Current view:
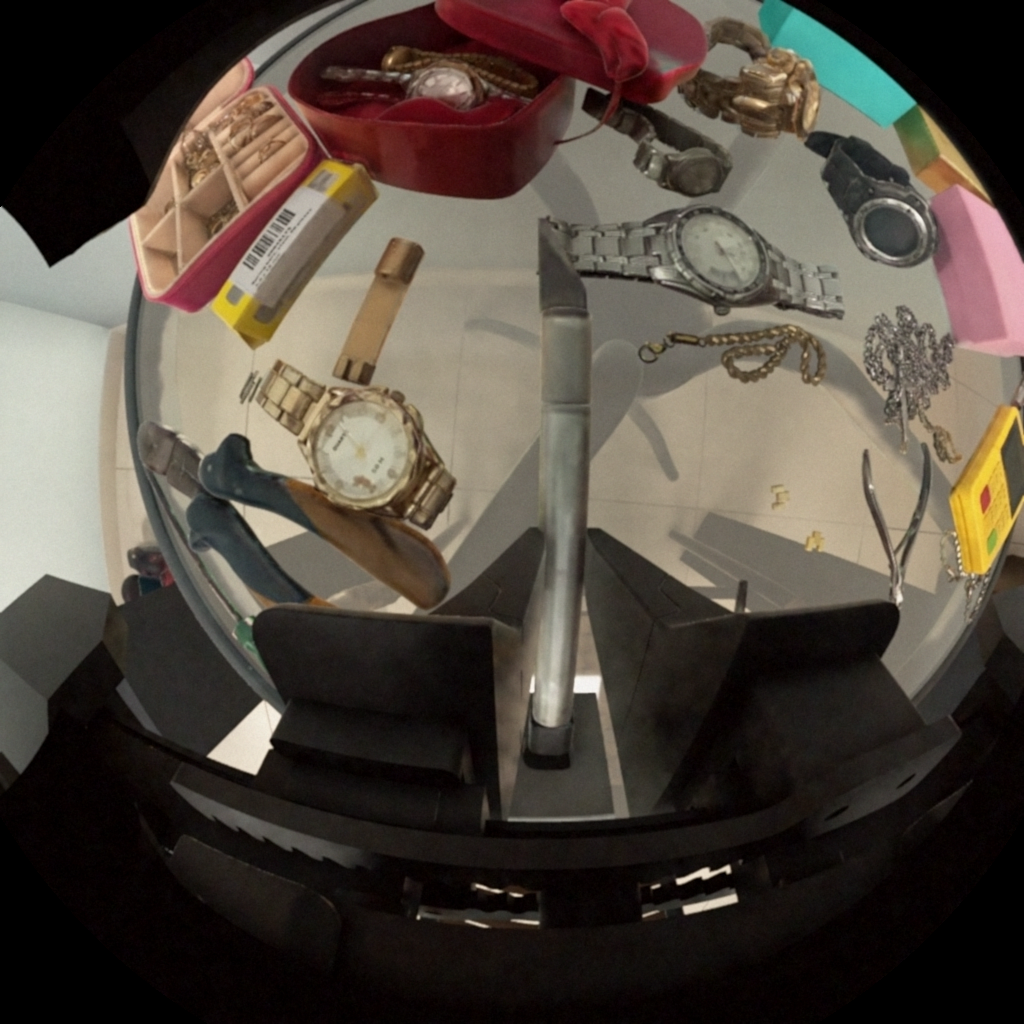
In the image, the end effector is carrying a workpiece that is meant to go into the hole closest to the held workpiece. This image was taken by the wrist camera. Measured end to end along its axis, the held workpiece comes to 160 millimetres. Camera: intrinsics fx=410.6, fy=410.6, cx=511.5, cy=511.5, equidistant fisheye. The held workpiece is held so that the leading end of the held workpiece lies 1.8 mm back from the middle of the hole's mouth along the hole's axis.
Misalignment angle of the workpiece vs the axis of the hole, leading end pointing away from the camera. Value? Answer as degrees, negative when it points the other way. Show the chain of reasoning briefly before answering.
Leading end at [549, 742]
50 mm back along its center line: [558, 622]
If it were straight, that would be at [565, 642]
The difference has a component of 21.2 px away from the camera
At about 2.39 px/mm, that's 21.2 / 2.39 = 8.9 mm
Its rear end leans asin(8.9 / 50) = 10° that way, so its leading end points towards the camera
Answer: -10
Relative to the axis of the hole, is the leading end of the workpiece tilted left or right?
right
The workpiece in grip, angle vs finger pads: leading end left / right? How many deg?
0°
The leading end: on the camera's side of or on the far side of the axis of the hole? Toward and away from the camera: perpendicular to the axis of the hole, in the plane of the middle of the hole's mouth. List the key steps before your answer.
Leading end at [549, 742], hole at [548, 750]
Gap along the axis ≈ 1.8 mm
Pushed straight in, it lands at [549, 745]
Its miss has a component of 4.7 px away from the camera
Scale that way ≈ 2.32 px/mm
Offset = 4.7 / 2.32 = 2.0 mm
Answer: far side
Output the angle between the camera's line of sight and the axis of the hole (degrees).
32°
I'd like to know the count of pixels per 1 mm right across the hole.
2.9
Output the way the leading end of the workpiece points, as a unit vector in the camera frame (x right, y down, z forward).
[0.00, 0.97, 0.25]
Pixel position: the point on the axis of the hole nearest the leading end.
[548, 747]
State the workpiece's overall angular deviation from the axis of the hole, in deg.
11°
